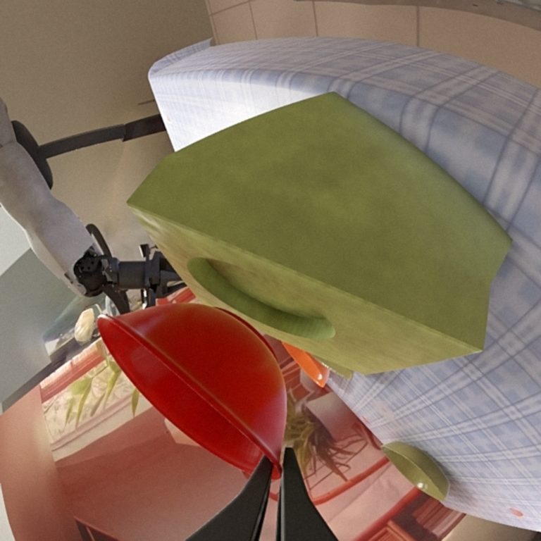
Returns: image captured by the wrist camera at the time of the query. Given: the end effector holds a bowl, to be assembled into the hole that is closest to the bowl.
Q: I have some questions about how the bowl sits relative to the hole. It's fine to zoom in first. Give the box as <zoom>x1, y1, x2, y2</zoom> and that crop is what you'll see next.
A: <zoom>130, 200, 400, 470</zoom>
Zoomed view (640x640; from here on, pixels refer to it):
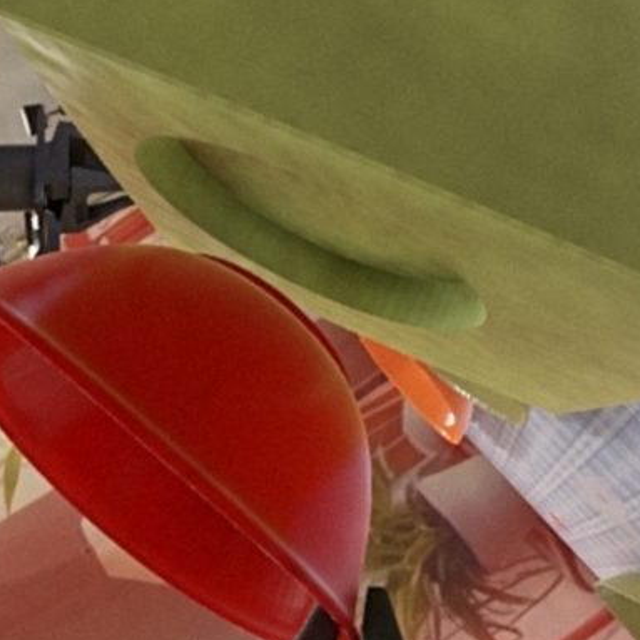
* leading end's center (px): (248, 347)
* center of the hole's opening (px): (302, 248)
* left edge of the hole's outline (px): (135, 162)
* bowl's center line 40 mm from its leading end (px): (135, 474)
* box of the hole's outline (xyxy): [133, 135, 485, 331]
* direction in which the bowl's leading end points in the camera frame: [0.51, -0.50, 0.70]
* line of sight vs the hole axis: 76 degrees
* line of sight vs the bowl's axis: 63 degrees
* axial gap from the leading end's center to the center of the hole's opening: 0.0218 m
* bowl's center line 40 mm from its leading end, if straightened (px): (172, 499)
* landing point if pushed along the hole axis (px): (289, 265)
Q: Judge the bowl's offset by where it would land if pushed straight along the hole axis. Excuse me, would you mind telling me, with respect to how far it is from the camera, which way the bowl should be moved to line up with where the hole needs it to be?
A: Nearer the camera
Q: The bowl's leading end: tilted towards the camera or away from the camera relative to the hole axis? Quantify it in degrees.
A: away, 25 degrees
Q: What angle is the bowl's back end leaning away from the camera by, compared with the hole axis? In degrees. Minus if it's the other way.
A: -25
